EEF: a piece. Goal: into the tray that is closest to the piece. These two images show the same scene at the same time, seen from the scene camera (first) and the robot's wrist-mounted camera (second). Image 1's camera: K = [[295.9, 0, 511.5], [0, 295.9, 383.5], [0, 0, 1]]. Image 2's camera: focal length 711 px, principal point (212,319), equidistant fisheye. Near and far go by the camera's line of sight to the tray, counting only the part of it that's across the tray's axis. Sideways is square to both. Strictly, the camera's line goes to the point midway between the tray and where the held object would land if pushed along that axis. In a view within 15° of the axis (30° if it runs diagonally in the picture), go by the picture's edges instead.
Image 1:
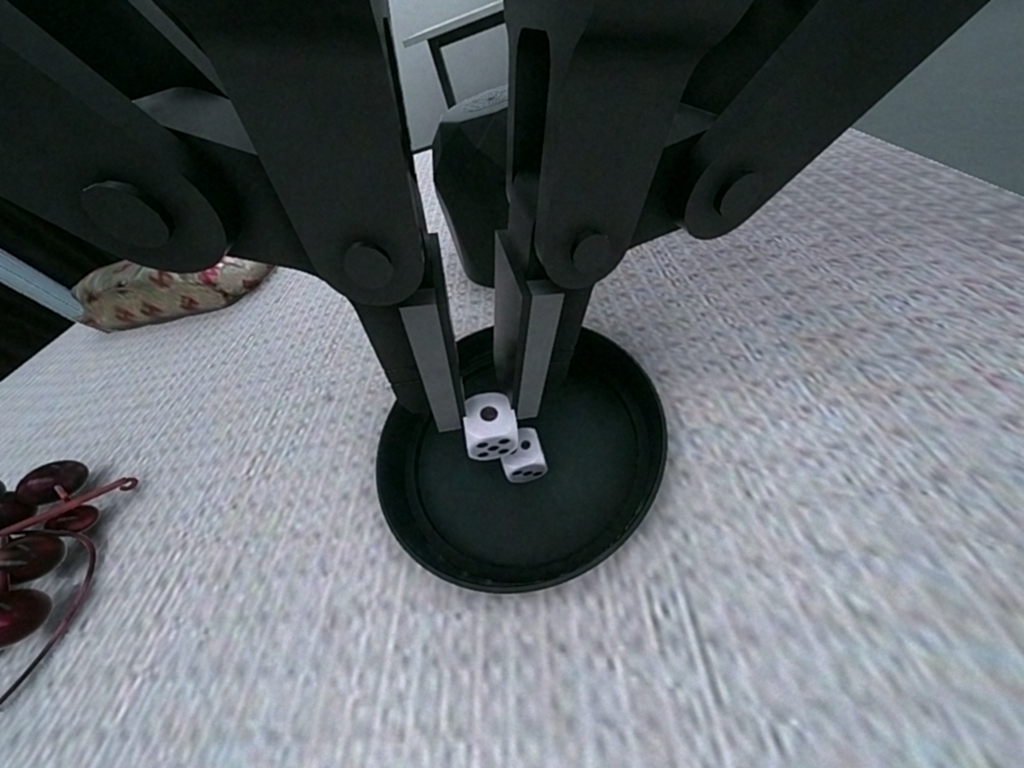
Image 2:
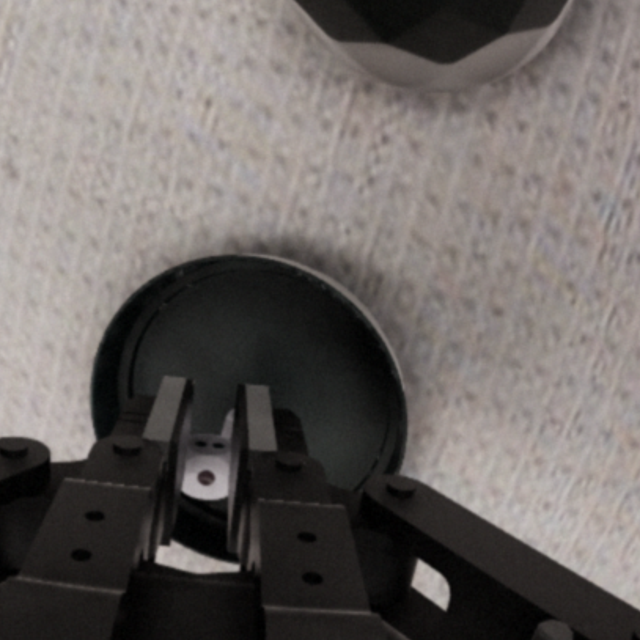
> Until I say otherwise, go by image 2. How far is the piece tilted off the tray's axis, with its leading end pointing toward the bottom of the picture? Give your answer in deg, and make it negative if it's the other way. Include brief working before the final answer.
Leading end at (208,455)
10 mm back along its center line: (206,475)
If it were straight, that would be at (194,471)
The difference has a component of 2.7 px toward the bottom of the picture
At about 3.97 px/mm, that's 2.7 / 3.97 = 0.7 mm
Its tail end leans asin(0.7 / 10) = 4° that way, so its leading end points toward the top of the picture
So: -4

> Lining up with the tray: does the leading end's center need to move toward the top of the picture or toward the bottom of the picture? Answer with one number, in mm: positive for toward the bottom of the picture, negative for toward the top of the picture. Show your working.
Leading end at (208,455), tray at (238,422)
Gap along the axis ≈ 5.7 mm
Pushed straight in, it lands at (216,446)
Its miss has a component of 26.8 px toward the bottom of the picture
Scale that way ≈ 3.79 px/mm
Offset = 26.8 / 3.79 = 7.1 mm
So: -7.1

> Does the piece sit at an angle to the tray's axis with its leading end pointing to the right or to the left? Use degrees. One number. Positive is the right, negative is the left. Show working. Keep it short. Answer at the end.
Leading end at (208,455)
10 mm back along its center line: (206,475)
If it were straight, that would be at (194,471)
The difference has a component of 11.4 px to the right
At about 4.19 px/mm, that's 11.4 / 4.19 = 2.7 mm
Its tail end leans asin(2.7 / 10) = 16° that way, so its leading end points to the left
So: -16

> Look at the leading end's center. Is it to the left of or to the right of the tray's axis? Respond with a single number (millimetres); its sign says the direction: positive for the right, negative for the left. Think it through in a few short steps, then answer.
Leading end at (208,455), tray at (238,422)
Gap along the axis ≈ 5.7 mm
Pushed straight in, it lands at (216,446)
Its miss has a component of 22.6 px to the left
Scale that way ≈ 3.93 px/mm
Offset = 22.6 / 3.93 = 5.8 mm
So: -5.8

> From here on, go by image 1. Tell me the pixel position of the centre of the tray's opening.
(507,418)

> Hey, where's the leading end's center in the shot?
(489,437)

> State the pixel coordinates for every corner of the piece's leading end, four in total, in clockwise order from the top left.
(464,422), (507,415), (516,454), (469,463)

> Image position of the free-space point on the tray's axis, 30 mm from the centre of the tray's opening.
(471,345)

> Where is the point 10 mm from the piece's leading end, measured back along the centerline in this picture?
(489,417)

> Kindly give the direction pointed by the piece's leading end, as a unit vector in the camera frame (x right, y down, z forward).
[-0.05, 0.61, 0.79]

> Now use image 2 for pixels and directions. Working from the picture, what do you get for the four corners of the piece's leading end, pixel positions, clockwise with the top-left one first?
(187,431), (234,436), (229,478), (183,473)

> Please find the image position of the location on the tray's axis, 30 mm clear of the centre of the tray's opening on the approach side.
(197,470)

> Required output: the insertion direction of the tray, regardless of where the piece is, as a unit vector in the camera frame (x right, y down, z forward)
[0.31, -0.20, 0.93]

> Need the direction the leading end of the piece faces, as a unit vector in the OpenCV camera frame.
[0.04, -0.28, 0.96]

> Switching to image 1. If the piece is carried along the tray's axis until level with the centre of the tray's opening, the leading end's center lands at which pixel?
(495,447)
